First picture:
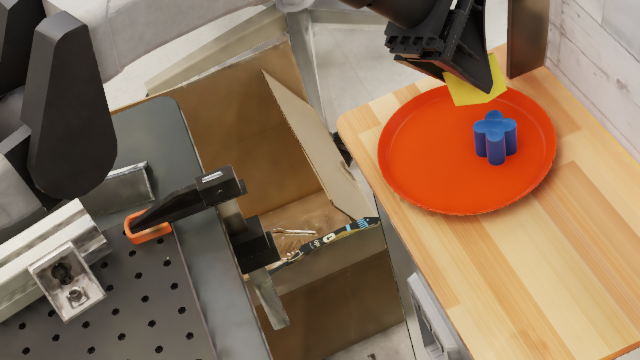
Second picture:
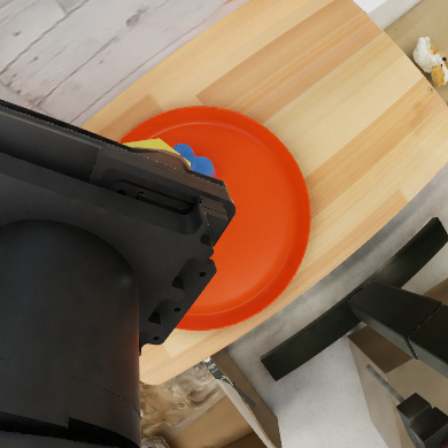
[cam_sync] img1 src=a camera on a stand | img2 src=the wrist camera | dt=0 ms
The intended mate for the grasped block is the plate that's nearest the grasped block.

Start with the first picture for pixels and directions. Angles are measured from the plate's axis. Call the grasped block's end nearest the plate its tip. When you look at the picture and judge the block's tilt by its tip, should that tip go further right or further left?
The tip should go further left.
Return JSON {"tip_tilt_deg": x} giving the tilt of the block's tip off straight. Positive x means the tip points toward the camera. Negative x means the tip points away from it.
{"tip_tilt_deg": 24}
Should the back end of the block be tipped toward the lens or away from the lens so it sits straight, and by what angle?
Toward the lens, 24°
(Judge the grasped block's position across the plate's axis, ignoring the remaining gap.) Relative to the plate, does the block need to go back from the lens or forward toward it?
Forward toward the lens, 2.3 mm.
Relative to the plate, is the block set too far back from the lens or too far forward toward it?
Too far back from the lens, 2.3 mm.
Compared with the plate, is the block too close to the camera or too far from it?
Too far
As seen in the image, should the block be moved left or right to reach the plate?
Left
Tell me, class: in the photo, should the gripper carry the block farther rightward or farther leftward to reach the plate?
It should carry it farther leftward.
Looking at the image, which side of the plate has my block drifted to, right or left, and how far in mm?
Right, 21.1 mm
